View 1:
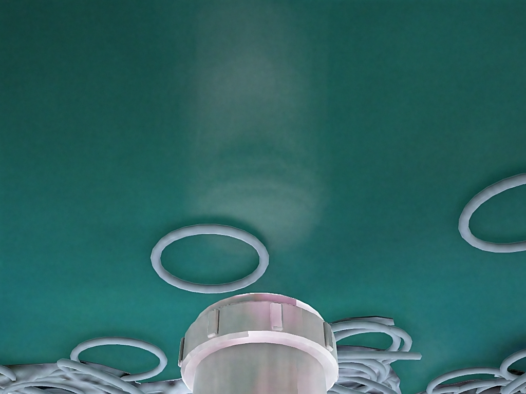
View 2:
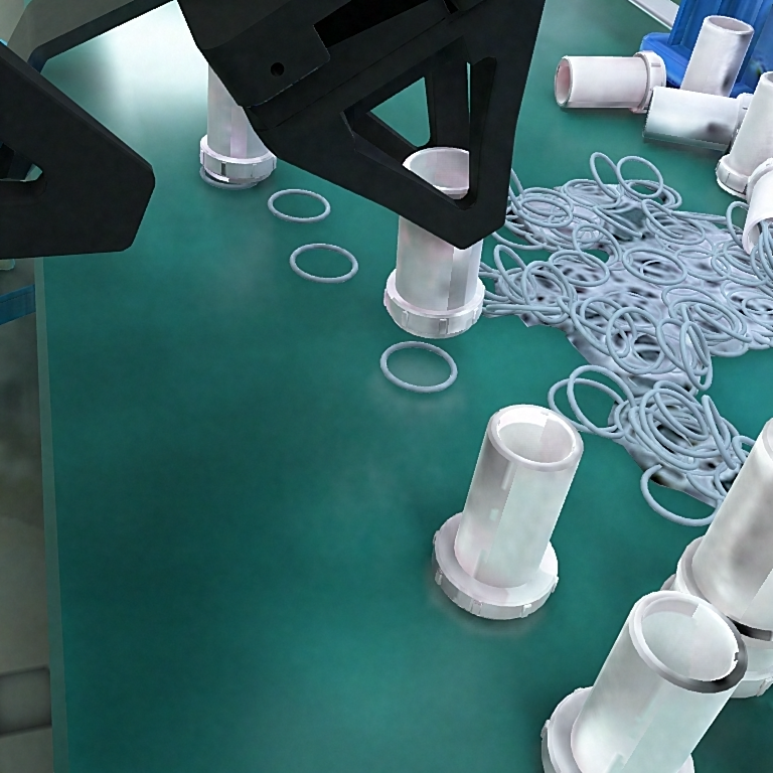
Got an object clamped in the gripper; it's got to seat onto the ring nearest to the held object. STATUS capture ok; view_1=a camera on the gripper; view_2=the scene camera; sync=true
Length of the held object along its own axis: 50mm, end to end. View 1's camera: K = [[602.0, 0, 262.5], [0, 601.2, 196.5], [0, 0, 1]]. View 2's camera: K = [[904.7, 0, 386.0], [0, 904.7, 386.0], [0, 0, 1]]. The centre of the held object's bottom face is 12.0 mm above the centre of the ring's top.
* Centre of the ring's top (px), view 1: (209, 264)
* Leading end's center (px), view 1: (259, 330)
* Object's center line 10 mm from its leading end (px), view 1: (259, 375)
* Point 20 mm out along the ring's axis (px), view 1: (207, 355)
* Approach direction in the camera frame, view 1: [-0.03, -0.77, 0.64]
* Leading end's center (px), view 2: (432, 312)
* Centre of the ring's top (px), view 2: (419, 364)
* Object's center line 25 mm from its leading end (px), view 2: (439, 245)
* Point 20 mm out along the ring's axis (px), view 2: (430, 311)
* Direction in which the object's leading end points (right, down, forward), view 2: [-0.04, 0.73, 0.68]
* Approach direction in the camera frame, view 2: [-0.14, 0.76, 0.63]
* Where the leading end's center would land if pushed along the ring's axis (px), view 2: (426, 343)
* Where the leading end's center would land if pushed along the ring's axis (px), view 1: (258, 279)

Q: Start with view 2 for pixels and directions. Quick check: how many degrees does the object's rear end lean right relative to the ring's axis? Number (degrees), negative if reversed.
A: -5

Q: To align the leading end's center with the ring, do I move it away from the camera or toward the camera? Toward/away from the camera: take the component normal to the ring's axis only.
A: Toward

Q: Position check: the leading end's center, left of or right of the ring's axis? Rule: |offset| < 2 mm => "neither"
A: neither

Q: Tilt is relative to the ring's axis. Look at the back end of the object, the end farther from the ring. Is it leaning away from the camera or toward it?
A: Toward it

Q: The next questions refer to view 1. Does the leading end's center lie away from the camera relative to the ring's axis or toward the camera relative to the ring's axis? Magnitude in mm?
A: 5.9 mm away

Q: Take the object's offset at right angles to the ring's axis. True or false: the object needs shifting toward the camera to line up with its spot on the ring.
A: True
